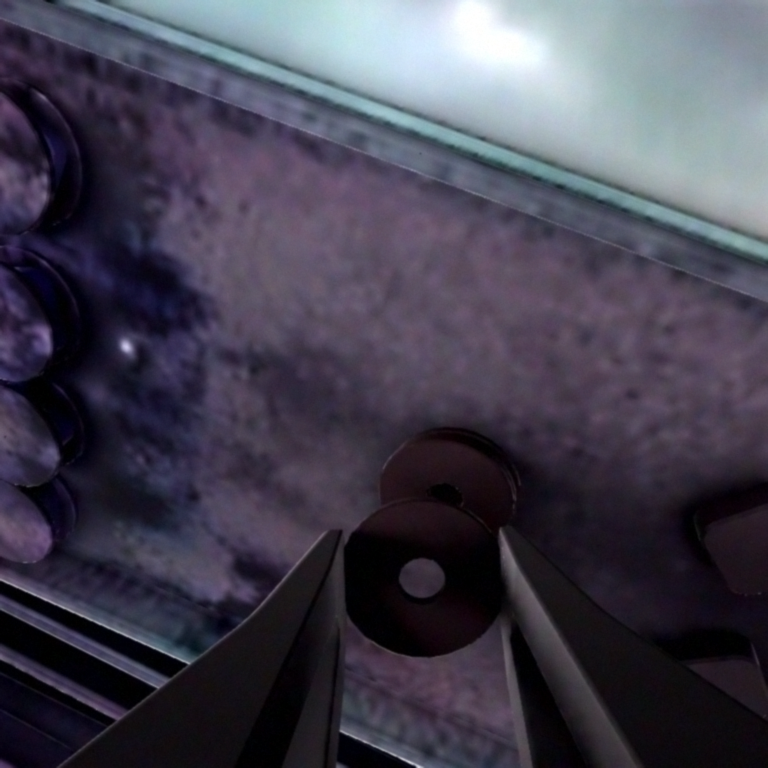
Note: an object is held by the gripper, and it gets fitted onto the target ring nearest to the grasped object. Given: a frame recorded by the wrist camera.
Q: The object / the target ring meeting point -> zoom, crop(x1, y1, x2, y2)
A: crop(240, 340, 570, 670)
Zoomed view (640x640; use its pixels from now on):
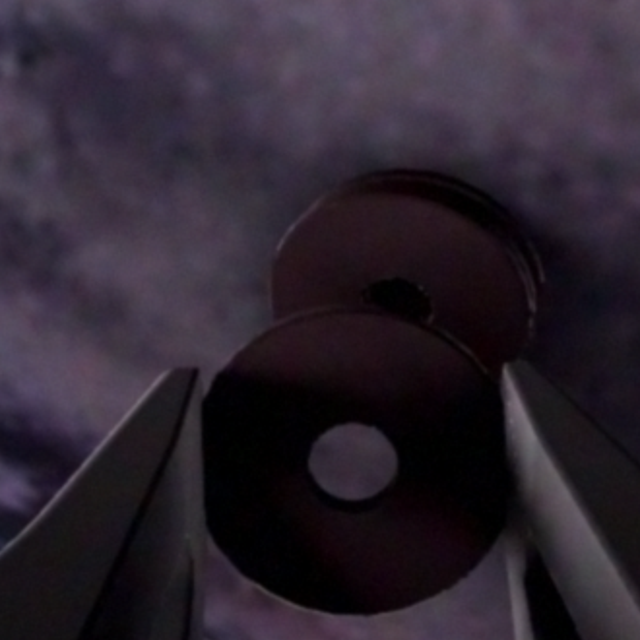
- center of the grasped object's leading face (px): (352, 456)
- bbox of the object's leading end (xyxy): [193, 302, 513, 605]
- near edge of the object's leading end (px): (385, 304)
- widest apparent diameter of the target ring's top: 266 px
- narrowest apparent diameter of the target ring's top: 212 px
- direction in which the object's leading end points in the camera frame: [0.04, -0.14, 0.99]
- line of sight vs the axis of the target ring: 37°
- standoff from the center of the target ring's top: 26 mm
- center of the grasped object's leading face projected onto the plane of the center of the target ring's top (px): (397, 292)
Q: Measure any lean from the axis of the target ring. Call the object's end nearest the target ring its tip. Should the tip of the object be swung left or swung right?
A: It should be swung right.
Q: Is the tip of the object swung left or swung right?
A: It's swung left.
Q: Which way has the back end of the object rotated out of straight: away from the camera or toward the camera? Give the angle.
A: Toward the camera, 20°
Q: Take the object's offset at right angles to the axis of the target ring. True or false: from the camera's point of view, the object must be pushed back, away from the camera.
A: True
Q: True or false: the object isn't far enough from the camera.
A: True
